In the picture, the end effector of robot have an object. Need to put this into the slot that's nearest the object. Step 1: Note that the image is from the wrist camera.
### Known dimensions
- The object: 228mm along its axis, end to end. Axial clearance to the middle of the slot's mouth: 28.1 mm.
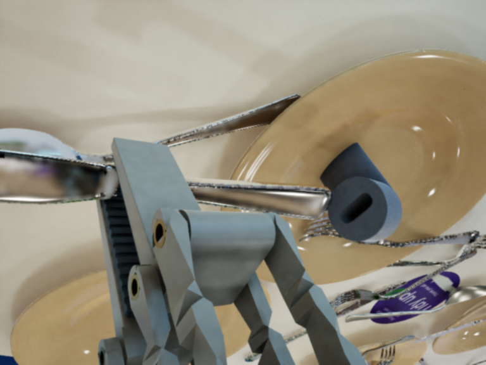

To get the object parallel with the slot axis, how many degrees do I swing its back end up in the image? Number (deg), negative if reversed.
+2
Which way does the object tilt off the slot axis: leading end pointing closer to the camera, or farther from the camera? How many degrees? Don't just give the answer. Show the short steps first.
Leading end at x=328, y=204
50 mm back along its center line: x=251, y=196
If it were straight, that would be at x=268, y=195
The difference has a component of 17.9 px farther from the camera
At about 1.7 px/mm, that's 17.9 / 1.7 = 10.5 mm
Its back end leans asin(10.5 / 50) = 12° that way, so its leading end points closer to the camera
Final answer: closer, 12 degrees
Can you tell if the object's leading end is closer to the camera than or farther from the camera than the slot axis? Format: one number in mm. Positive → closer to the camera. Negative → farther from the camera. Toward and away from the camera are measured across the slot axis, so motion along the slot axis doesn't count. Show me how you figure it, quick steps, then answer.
Leading end at x=328, y=204, slot at x=355, y=208
Gap along the axis ≈ 28.1 mm
Pushed straight in, it lands at x=353, y=208
Its miss has a component of 2.7 px farther from the camera
Scale that way ≈ 1.6 px/mm
Offset = 2.7 / 1.6 = 1.7 mm
Final answer: -1.7
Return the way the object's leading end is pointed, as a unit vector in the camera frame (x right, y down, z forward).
[0.82, 0.11, 0.56]
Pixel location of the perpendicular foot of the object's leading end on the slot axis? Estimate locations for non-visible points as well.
x=330, y=204
